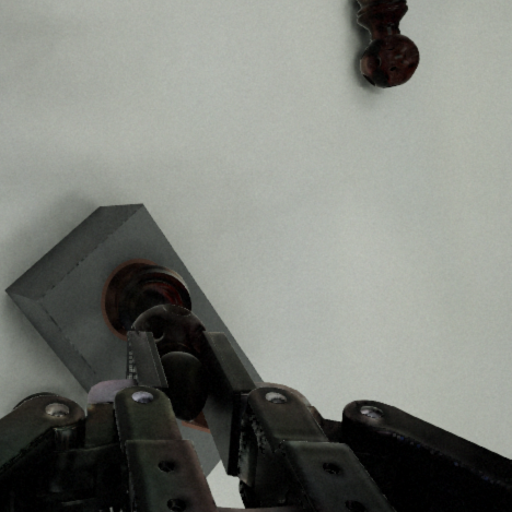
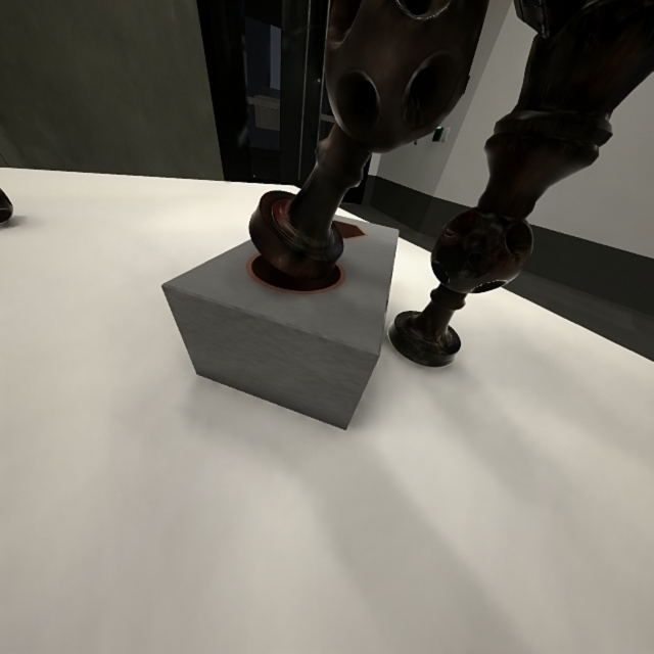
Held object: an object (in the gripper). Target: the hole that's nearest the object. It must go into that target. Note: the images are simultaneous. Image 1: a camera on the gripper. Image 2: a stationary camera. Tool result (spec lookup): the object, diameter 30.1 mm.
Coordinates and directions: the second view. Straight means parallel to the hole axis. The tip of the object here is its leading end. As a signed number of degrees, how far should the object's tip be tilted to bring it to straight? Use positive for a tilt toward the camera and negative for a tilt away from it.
+17°

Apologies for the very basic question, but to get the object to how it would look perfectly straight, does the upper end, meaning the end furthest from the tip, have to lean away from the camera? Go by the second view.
Yes

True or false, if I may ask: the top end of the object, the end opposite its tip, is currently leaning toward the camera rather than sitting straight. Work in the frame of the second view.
True

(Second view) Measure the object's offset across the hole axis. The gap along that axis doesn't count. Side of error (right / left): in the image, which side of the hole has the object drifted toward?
Left

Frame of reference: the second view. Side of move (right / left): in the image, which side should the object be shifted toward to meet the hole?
Right

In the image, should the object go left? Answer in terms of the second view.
No

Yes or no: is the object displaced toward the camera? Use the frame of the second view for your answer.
No

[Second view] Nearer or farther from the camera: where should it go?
nearer

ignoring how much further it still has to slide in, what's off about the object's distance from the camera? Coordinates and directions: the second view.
it's too far

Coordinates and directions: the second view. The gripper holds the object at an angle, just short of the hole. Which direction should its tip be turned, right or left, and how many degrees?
Right, 22 degrees
